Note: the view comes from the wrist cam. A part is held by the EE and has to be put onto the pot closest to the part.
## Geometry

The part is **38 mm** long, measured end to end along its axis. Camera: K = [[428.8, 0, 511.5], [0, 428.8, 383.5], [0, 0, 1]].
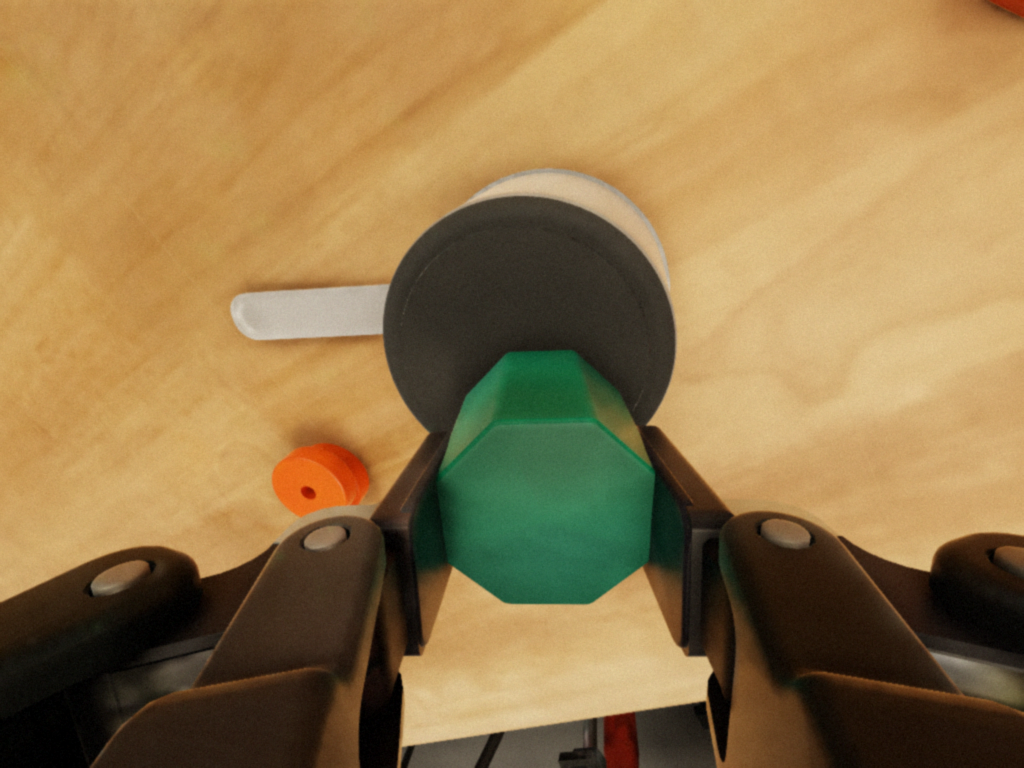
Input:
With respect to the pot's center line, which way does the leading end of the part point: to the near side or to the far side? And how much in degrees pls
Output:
far side, 6 degrees
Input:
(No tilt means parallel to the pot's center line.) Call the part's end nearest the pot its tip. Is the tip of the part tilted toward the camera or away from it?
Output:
away
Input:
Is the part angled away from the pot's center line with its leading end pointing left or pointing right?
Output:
left
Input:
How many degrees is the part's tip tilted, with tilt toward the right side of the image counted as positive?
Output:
-6°
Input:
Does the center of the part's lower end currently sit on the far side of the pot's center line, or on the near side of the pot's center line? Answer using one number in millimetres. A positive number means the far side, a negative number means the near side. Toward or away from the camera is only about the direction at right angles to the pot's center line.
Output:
13
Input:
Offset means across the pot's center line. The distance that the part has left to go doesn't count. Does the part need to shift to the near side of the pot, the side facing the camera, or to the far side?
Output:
near
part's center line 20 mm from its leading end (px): [543, 465]
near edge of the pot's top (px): [556, 230]
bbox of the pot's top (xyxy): [399, 225, 650, 464]
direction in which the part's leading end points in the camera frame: [0.05, -0.35, 0.93]
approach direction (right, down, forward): [0.18, -0.42, 0.89]
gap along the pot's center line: 4 mm
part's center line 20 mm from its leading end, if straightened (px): [530, 470]
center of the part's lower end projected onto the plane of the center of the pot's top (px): [543, 415]
